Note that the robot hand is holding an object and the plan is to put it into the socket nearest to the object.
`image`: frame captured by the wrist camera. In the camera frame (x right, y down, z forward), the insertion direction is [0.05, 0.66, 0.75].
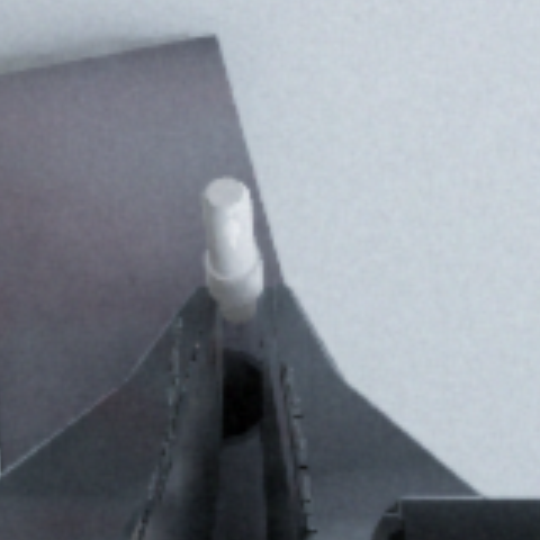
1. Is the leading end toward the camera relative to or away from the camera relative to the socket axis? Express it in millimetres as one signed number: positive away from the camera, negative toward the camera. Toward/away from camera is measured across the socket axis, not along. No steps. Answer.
+3
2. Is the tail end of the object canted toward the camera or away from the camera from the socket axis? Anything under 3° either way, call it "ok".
ok
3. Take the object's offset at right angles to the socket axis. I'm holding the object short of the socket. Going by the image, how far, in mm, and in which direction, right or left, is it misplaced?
3 mm, right
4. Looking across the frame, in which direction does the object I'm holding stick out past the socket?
To the right.
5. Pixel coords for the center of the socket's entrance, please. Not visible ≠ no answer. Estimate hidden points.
[223, 396]
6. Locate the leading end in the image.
[238, 307]
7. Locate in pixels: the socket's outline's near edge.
[228, 438]
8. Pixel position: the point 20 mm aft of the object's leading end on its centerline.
[226, 203]
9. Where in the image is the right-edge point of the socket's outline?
[268, 389]
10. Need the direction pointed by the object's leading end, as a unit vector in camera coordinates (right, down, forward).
[0.05, 0.65, 0.76]
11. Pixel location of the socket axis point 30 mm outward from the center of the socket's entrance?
[202, 258]
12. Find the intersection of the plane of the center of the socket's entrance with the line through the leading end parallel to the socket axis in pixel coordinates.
[246, 375]
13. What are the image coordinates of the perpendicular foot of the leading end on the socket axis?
[213, 329]
